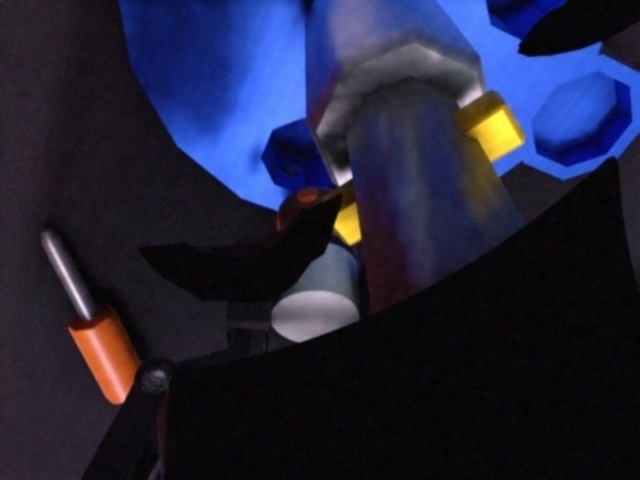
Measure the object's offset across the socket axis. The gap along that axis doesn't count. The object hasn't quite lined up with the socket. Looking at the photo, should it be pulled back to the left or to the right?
It should be pulled back to the left.
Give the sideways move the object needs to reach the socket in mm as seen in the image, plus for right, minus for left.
-2.4 mm
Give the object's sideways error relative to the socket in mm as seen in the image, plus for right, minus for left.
+2.4 mm
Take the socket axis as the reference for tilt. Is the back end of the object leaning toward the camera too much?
No
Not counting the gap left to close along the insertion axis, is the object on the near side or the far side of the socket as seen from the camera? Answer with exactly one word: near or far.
far
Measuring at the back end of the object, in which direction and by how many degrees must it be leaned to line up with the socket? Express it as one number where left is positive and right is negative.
-2°
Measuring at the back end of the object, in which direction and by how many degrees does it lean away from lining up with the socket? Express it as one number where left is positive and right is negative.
+2°
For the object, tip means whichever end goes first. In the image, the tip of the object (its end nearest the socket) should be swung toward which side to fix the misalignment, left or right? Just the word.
left
